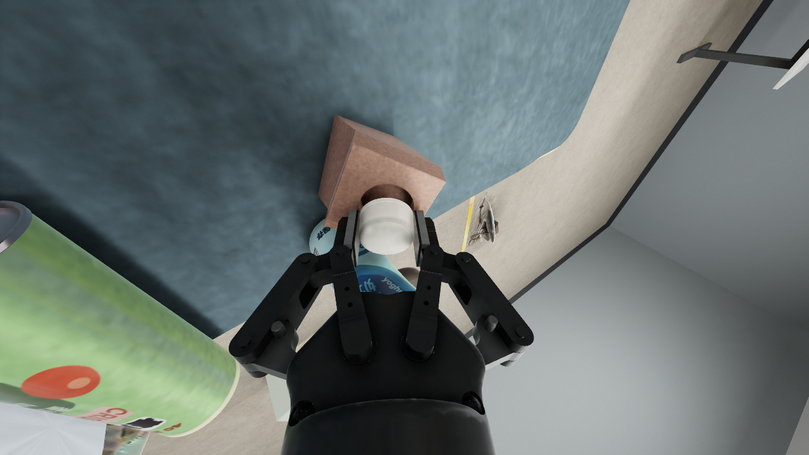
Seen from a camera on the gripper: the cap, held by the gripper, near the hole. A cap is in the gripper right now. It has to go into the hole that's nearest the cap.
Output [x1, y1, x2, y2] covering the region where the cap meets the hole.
[340, 160, 440, 260]
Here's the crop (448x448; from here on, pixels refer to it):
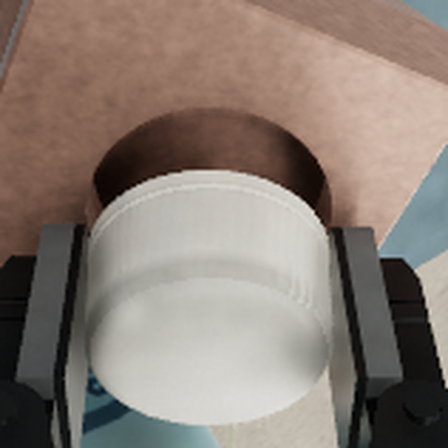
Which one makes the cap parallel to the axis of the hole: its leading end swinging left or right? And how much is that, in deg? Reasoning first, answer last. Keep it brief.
Leading end at (209, 258)
20 mm back along its center line: (210, 352)
If it were straight, that would be at (210, 337)
The difference has a component of 0.4 px left
At about 6.51 px/mm, that's 0.4 / 6.51 = 0.1 mm
Its rear end leans asin(0.1 / 20) = 0° that way
Final answer: 0°
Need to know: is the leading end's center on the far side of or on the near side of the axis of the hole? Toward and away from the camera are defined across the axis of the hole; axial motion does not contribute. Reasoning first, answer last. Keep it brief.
Leading end at (209, 258), hole at (210, 215)
Gap along the axis ≈ 6.1 mm
Pushed straight in, it lands at (208, 236)
Its miss has a component of 21.4 px to the far side
Scale that way ≈ 4.8 px/mm
Offset = 21.4 / 4.8 = 4.5 mm
Final answer: Far side
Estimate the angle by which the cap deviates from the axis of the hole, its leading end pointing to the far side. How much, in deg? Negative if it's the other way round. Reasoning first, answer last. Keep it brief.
Leading end at (209, 258)
20 mm back along its center line: (210, 352)
If it were straight, that would be at (210, 337)
The difference has a component of 16.3 px to the far side
At about 4.85 px/mm, that's 16.3 / 4.85 = 3.4 mm
Its rear end leans asin(3.4 / 20) = 10° that way, so its leading end points to the near side
Final answer: -10
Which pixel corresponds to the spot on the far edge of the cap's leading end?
(210, 334)
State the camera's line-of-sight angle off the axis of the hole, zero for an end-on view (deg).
35°
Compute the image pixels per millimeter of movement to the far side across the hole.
4.9
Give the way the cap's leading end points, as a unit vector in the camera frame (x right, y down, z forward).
[-0.05, -0.76, 0.65]
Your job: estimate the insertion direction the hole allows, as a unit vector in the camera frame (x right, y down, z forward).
[-0.06, -0.64, 0.77]
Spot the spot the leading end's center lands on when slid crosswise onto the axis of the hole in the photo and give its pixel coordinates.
(210, 236)
